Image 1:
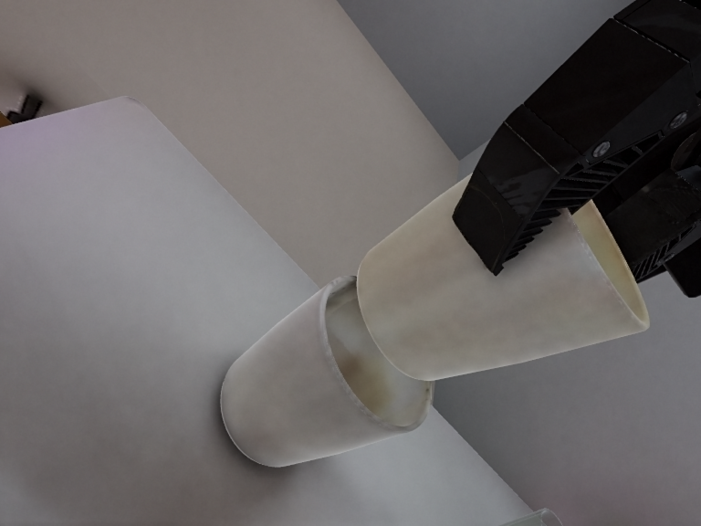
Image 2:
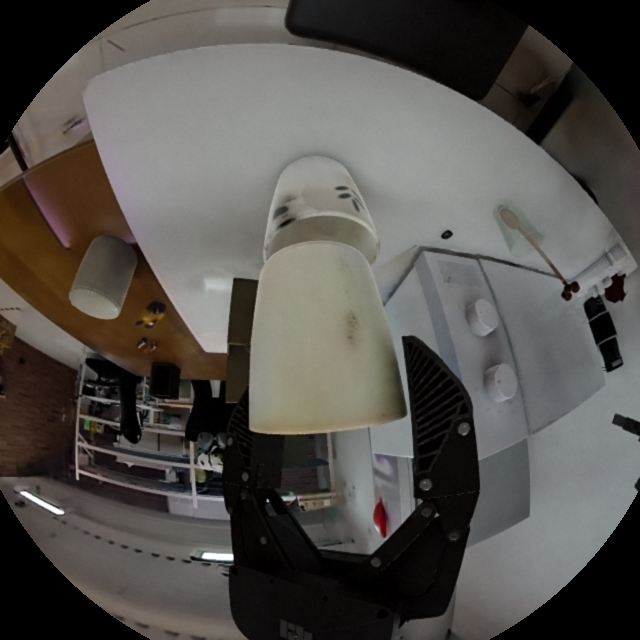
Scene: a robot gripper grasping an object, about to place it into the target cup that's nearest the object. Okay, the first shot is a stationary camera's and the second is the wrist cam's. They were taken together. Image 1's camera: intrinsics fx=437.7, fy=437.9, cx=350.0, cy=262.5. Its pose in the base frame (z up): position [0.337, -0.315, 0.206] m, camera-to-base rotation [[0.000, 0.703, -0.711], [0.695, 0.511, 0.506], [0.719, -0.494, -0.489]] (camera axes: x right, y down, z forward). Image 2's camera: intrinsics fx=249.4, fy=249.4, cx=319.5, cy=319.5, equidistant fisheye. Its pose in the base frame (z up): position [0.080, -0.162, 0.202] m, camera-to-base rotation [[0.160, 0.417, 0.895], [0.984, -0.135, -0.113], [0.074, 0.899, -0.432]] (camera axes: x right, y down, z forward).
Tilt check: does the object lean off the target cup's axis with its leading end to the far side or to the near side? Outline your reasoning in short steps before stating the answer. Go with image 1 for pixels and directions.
If it were straight, the object would be seen about 63° from end-on
It's seen about 59° from end-on
Its rear end leans 63 - 59 = 4° to the near side, so its leading end points to the far side
Answer: far side

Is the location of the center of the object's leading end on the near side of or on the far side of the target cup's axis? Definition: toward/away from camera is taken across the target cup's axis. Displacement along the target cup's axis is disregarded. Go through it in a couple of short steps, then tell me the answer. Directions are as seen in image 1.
Image 1: leading end at (401, 313), target cup at (381, 347)
Image 2: leading end at (314, 271), target cup at (322, 257)
Let g be the gap along the axis, d the offset away from image 1's camera, and s the offset downward in image 1
s ≈ -9.7 mm
In image 1 it looks 15.8 mm out along the axis: 0.85 g + 0.52 d + 0.01 s = 15.8
In image 2 it looks 7.9 mm out along the axis: 0.77 g - 0.47 d + 0.43 s = 7.9
Solving: g = 17.2 mm, d = 2.5 mm
Answer: far side

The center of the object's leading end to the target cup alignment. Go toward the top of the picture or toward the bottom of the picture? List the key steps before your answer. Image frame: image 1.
Leading end at (401, 313), target cup at (381, 347)
Gap along the axis ≈ 17.2 mm
Pushed straight in, it lands at (374, 328)
Its miss has a component of 19.8 px toward the top of the picture
Scale that way ≈ 2.04 px/mm
Offset = 19.8 / 2.04 = 9.7 mm
Answer: down
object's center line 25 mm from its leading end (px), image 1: (444, 293)
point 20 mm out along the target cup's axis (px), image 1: (413, 330)
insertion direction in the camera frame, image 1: [-0.72, 0.49, 0.49]
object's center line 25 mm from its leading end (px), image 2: (318, 308)
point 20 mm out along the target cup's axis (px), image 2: (324, 281)
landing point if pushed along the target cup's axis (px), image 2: (313, 250)
